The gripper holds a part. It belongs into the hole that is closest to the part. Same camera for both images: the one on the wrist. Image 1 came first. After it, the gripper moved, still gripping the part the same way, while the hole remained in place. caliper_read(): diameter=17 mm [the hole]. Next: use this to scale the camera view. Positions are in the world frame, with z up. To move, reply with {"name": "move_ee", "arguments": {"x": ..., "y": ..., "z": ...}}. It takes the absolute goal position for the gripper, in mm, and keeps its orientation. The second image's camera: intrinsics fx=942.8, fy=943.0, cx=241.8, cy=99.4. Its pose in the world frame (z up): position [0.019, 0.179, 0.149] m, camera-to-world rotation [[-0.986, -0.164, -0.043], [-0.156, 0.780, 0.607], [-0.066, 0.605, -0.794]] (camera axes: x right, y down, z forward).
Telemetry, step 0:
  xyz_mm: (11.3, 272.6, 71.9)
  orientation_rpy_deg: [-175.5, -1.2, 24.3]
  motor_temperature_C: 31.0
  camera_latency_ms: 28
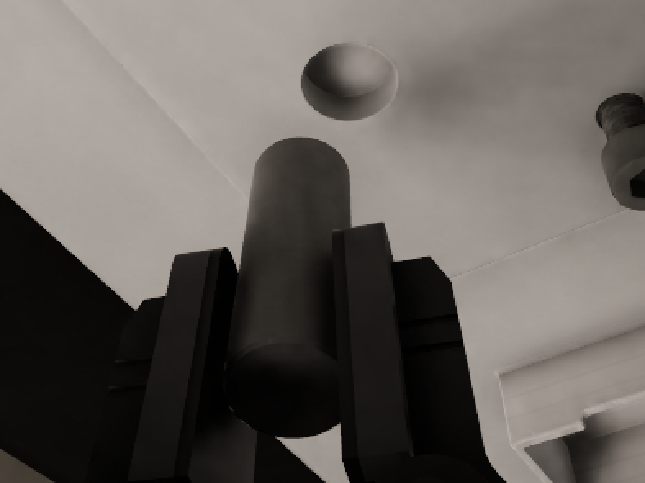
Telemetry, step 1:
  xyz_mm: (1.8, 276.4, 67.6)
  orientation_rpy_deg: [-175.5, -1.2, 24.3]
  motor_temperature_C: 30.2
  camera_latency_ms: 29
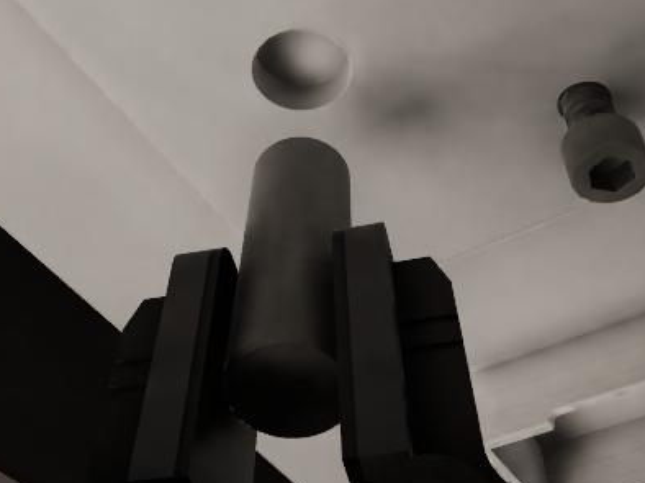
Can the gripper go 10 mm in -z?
{"name": "move_ee", "arguments": {"x": 1.8, "y": 276.4, "z": 57.6}}

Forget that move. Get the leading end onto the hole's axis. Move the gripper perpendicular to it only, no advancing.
{"name": "move_ee", "arguments": {"x": 3.8, "y": 267.5, "z": 67.6}}

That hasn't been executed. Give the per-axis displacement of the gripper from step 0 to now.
(-9.5, 3.8, -4.3)

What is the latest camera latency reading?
29 ms
